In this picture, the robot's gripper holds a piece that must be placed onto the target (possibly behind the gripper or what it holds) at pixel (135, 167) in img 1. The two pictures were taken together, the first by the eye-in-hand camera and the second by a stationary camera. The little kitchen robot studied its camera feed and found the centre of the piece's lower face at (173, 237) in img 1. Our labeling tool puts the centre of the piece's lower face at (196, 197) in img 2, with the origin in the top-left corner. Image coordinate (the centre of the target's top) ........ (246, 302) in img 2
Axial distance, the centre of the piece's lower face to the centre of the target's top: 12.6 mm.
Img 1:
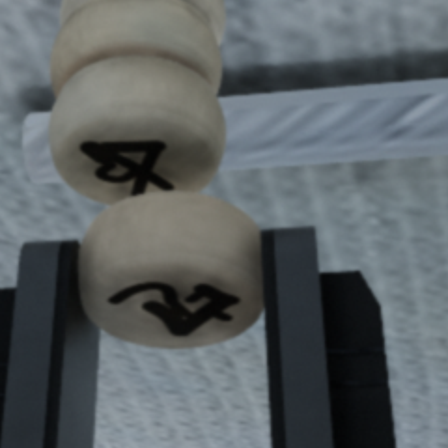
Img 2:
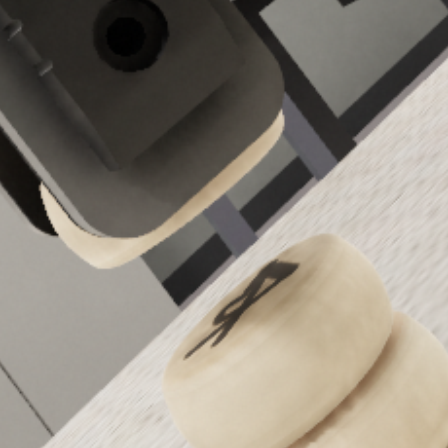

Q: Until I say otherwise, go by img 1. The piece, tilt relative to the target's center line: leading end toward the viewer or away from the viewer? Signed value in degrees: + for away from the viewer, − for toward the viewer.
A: +1.1

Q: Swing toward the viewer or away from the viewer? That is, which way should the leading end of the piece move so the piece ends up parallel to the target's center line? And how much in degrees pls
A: toward, 1.1°

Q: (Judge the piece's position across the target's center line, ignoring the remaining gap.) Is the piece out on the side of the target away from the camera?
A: No

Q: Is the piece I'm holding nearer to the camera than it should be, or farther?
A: It's nearer than it should be.

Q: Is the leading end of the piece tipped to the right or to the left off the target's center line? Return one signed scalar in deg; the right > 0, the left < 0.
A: -0.4

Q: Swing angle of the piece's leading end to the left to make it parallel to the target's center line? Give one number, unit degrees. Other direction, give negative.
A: -0.4
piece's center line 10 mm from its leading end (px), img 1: (172, 302)
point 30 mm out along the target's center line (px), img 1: (125, 360)
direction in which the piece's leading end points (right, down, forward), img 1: [0.05, -0.85, 0.53]
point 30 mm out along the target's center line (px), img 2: (76, 74)
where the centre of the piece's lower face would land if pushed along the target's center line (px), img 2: (270, 296)
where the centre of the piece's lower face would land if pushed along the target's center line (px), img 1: (175, 160)
